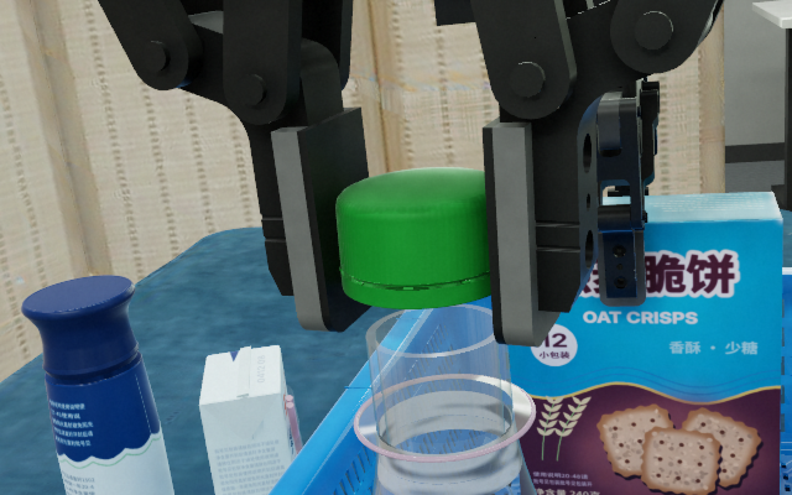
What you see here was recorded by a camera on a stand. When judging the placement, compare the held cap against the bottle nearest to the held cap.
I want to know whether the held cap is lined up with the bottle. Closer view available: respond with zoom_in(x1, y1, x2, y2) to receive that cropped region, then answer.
zoom_in(250, 160, 520, 430)
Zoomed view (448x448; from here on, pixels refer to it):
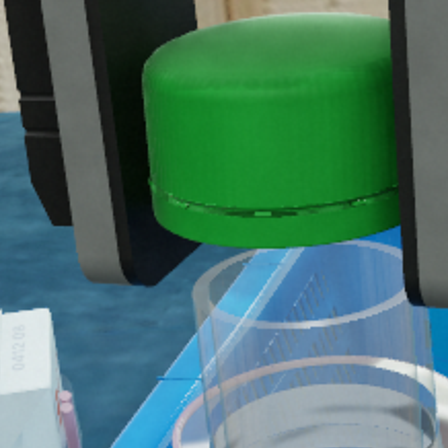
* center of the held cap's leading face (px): [296, 197]
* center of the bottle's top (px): [307, 281]
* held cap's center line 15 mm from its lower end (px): [285, 60]
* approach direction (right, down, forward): [0.11, 0.95, 0.29]
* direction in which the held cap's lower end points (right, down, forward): [0.09, 0.95, 0.29]
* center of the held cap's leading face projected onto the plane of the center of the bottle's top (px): [304, 271]

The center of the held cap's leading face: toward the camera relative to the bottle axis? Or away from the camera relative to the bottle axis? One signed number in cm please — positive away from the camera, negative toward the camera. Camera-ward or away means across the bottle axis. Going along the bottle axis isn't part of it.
0.28

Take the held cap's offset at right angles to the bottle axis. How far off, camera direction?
2.8 mm too far from the camera.

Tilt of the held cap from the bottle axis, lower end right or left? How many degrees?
left, 1 degree
